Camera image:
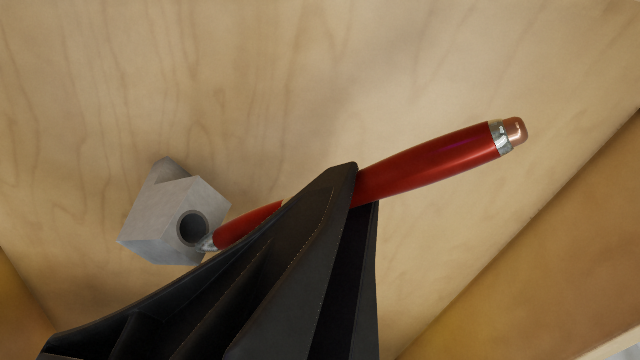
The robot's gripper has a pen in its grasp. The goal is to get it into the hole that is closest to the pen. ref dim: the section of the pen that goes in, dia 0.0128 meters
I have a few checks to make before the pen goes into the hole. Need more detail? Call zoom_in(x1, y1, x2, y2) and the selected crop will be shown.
zoom_in(160, 170, 290, 300)
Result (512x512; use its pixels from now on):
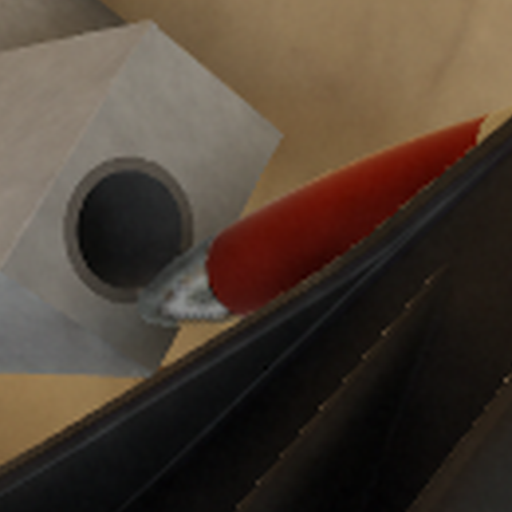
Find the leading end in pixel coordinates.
(148, 306)
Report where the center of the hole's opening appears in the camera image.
(131, 229)
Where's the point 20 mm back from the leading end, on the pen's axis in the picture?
(274, 260)
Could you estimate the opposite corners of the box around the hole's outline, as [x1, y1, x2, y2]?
[76, 170, 182, 289]
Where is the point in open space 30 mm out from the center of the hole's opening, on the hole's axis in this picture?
(300, 217)
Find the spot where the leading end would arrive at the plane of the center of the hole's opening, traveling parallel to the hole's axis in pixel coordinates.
(136, 306)
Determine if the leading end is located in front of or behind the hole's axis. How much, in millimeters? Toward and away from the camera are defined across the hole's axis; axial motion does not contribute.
behind, 1 mm
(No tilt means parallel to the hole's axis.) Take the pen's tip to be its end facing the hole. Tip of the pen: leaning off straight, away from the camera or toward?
Toward
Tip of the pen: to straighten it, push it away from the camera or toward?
Away
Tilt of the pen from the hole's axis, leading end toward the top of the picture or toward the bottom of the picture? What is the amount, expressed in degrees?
down, 12.8 degrees
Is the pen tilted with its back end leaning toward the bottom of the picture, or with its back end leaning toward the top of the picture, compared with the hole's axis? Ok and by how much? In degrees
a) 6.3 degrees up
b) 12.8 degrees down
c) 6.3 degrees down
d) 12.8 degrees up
d
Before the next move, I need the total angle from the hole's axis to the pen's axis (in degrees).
14.5 degrees
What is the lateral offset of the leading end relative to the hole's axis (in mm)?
9 mm
